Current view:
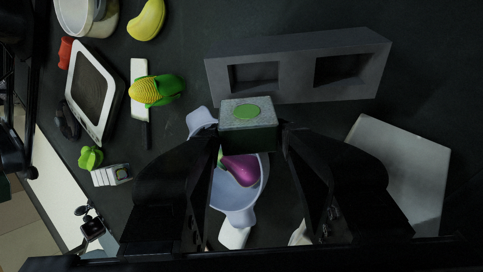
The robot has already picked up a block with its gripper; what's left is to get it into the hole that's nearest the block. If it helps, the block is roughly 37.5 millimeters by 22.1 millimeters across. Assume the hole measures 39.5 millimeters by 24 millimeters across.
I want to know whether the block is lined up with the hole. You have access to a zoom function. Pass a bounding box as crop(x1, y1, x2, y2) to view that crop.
crop(190, 60, 310, 180)
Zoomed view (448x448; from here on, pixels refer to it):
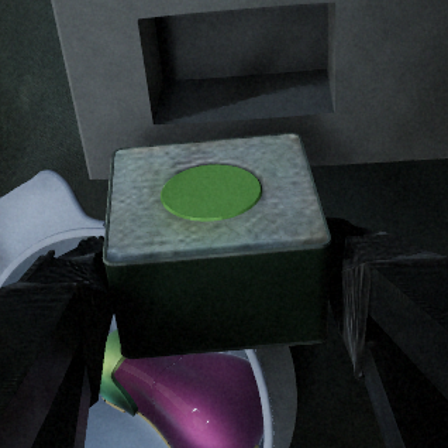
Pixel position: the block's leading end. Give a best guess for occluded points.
(209, 186)
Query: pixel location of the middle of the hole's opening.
(239, 67)
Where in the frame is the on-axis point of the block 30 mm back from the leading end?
(218, 276)
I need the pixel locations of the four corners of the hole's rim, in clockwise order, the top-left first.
(137, 17), (335, 1), (335, 113), (153, 125)
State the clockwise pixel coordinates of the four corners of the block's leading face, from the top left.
(112, 147), (299, 130), (299, 221), (126, 236)
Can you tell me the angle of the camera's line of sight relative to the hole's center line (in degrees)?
23 degrees
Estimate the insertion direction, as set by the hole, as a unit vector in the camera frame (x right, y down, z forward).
[0.07, -0.62, 0.78]
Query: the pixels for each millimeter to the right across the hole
4.8
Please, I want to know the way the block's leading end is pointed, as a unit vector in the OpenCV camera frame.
[-0.04, -0.63, 0.78]
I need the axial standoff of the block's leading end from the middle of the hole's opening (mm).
16.8 mm
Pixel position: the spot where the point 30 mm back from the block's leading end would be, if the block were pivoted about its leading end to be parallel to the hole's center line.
(201, 275)
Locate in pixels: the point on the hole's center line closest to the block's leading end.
(237, 103)
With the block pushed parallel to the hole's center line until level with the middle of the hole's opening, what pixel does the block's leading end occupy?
(213, 146)
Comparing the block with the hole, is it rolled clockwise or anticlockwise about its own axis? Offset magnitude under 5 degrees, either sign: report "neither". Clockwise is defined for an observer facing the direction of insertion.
neither
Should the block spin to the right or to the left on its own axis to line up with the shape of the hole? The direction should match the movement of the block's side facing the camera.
left
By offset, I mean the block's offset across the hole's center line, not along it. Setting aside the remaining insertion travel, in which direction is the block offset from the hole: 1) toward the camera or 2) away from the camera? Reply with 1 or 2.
2
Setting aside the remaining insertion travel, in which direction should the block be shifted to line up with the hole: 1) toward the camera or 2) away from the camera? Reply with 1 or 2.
1
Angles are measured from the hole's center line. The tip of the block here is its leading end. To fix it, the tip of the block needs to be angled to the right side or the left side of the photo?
It needs to be angled to the right side.
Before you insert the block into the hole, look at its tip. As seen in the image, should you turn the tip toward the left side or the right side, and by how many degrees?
The right side, 6 degrees
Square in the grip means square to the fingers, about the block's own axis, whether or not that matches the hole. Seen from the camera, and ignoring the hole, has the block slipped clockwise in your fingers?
No
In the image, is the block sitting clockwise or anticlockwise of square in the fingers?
anticlockwise
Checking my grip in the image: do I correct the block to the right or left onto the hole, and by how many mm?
Right, 4.4 mm
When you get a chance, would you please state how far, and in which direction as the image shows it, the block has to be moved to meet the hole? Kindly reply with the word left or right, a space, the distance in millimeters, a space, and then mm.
right 4.4 mm
